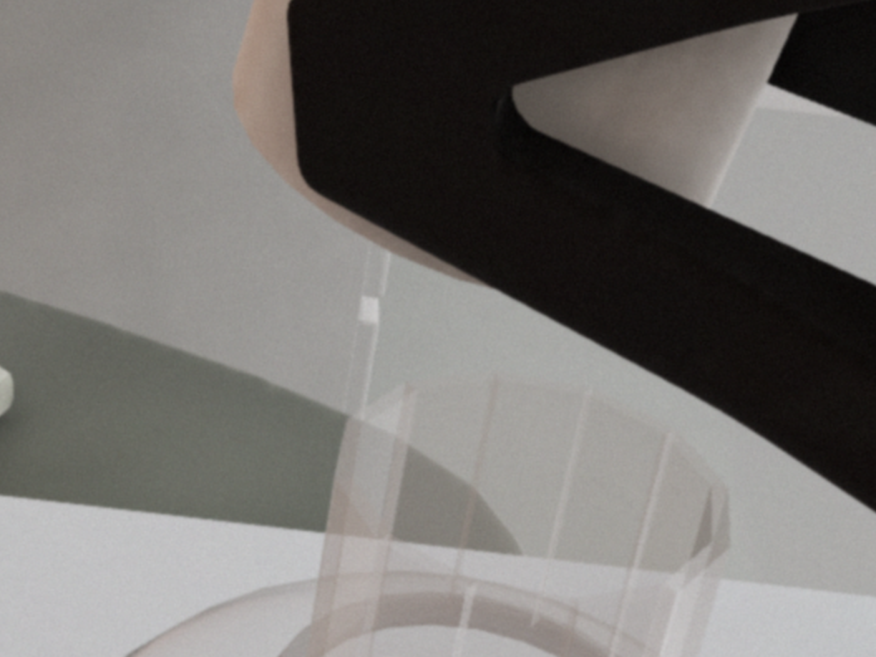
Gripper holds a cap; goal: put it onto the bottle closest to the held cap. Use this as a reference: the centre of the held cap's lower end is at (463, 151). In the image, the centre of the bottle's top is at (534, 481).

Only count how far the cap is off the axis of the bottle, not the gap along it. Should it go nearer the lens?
Yes

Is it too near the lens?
No

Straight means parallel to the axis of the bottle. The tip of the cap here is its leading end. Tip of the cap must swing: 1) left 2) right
2

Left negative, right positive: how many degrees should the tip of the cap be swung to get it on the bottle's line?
9.8°

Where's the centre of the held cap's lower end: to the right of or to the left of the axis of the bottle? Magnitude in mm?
Left, 10.6 mm

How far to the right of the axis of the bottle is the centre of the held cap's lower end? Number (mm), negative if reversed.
-10.6

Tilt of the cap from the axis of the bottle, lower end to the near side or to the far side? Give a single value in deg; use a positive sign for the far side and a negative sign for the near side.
1.5
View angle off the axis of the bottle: 56.0°
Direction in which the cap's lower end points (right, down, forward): [-0.28, 0.74, 0.62]
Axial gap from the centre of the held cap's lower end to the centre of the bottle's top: 24.0 mm
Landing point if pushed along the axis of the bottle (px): (416, 411)
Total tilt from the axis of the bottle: 9.9°
